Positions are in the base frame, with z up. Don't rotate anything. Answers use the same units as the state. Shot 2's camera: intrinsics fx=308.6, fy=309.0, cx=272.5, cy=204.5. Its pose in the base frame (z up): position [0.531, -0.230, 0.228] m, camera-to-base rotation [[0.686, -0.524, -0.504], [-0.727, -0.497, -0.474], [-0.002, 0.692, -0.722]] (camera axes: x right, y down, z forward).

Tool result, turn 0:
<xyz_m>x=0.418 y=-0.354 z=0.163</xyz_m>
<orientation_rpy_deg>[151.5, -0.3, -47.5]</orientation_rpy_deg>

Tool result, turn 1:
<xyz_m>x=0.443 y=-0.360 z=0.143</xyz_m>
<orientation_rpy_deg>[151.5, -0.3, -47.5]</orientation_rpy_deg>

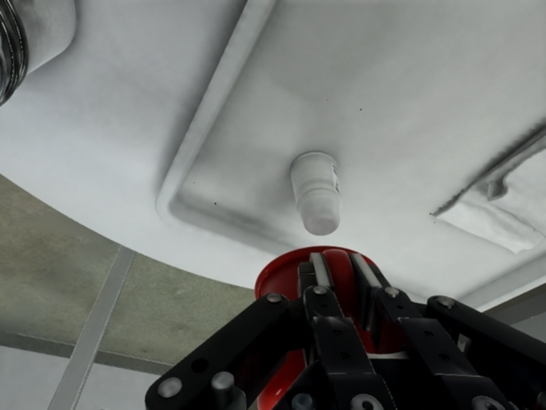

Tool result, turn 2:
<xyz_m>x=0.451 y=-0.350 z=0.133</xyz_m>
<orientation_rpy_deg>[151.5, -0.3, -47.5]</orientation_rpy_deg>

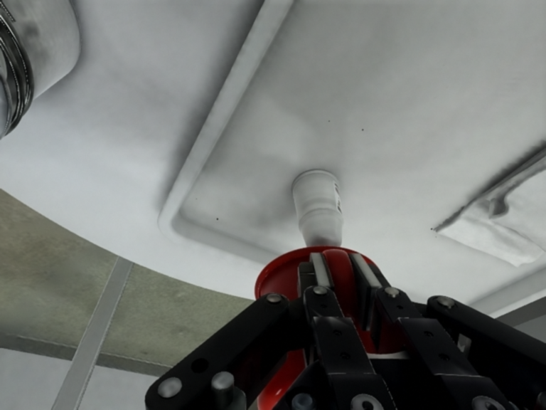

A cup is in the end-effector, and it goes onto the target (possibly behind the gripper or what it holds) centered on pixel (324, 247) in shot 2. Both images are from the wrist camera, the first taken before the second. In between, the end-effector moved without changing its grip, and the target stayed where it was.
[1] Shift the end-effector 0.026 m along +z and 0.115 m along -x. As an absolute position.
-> x=0.336 y=-0.350 z=0.159
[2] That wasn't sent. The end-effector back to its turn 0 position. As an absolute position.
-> x=0.418 y=-0.354 z=0.163
